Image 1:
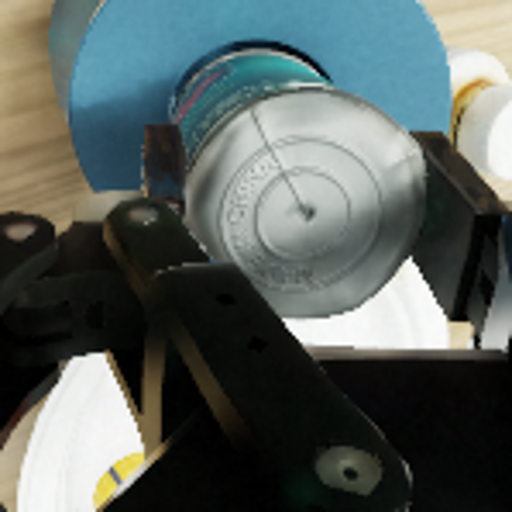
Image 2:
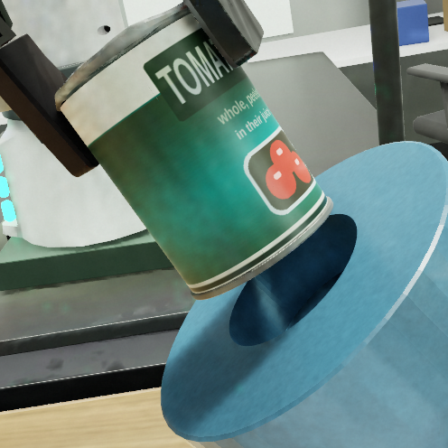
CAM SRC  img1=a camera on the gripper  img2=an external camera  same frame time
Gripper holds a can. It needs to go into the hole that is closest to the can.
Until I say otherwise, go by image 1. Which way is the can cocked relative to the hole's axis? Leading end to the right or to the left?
left
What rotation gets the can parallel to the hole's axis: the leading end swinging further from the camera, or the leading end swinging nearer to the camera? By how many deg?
nearer, 12°
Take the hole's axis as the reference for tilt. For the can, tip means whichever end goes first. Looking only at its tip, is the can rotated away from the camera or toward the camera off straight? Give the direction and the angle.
Away from the camera, 12°
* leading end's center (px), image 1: (253, 136)
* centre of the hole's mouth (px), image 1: (253, 121)
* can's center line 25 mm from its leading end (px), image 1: (269, 161)
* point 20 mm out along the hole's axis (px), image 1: (253, 154)
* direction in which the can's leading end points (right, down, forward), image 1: [0.02, -0.30, 0.95]
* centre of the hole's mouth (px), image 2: (290, 277)
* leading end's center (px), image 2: (262, 249)
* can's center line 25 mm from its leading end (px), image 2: (209, 172)
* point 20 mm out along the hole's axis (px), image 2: (239, 229)
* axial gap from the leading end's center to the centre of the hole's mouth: 11 mm
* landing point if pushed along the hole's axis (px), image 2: (290, 275)
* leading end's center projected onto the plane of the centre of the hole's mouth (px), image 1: (253, 118)
